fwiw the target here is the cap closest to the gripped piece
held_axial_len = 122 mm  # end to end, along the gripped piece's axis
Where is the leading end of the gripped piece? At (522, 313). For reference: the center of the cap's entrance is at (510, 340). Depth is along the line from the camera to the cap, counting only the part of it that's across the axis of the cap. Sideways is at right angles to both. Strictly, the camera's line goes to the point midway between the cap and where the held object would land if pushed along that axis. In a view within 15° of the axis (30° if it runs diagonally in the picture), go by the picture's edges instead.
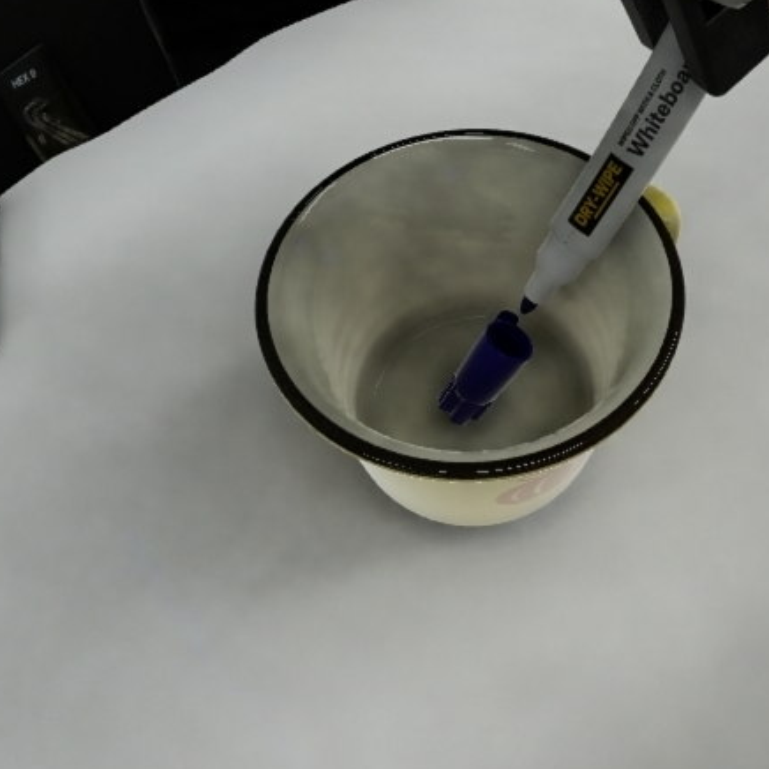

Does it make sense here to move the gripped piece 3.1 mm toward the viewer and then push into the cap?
Yes. It's already straight, so go ahead.
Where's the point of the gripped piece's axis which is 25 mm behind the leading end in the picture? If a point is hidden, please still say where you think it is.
(567, 248)
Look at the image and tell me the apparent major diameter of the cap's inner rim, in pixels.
45
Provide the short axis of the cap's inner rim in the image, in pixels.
29
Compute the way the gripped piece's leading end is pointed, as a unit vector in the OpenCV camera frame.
[-0.33, 0.71, 0.62]
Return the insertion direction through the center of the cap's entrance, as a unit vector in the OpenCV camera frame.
[-0.32, 0.71, 0.63]
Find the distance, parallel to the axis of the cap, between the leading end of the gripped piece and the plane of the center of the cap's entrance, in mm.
8.0 mm
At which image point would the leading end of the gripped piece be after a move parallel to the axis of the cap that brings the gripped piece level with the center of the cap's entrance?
(509, 331)
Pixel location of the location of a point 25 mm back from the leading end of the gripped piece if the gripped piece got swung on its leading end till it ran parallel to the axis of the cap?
(567, 248)
